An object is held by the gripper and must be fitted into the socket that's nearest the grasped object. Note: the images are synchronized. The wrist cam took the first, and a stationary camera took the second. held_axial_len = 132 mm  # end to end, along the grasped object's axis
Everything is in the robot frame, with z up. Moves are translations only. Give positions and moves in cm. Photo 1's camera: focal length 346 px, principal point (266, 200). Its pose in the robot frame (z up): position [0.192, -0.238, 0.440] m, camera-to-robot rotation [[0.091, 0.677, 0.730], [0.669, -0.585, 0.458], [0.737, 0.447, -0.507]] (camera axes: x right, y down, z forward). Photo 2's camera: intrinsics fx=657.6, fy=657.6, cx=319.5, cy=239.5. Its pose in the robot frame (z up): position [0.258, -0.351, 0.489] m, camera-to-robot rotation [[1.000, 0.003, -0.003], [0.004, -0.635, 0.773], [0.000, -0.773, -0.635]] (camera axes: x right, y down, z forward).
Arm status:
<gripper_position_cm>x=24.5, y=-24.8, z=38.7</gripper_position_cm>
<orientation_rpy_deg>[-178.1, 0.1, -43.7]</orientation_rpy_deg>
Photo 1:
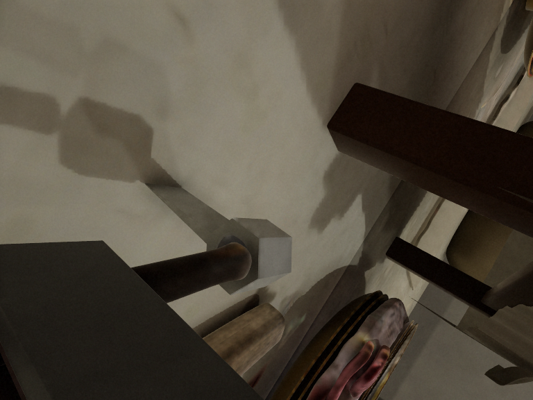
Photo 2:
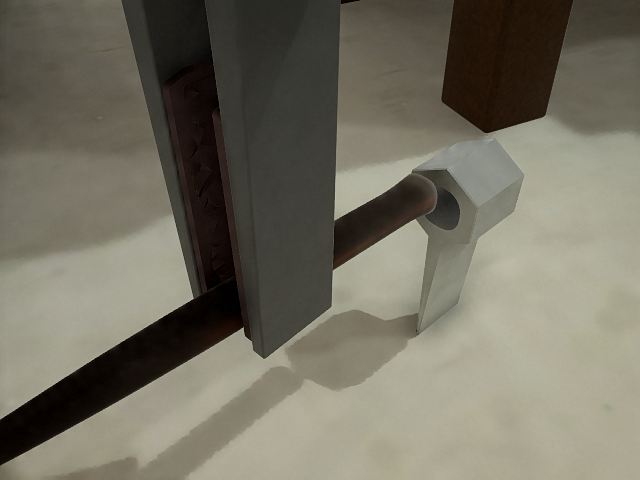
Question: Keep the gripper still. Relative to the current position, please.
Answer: x=0.0, y=0.0, z=0.0

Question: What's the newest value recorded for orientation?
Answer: [-178.1, 0.1, -43.7]

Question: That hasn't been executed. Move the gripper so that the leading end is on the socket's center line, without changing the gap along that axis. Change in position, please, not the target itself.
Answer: x=0.2, y=-0.2, z=-0.6
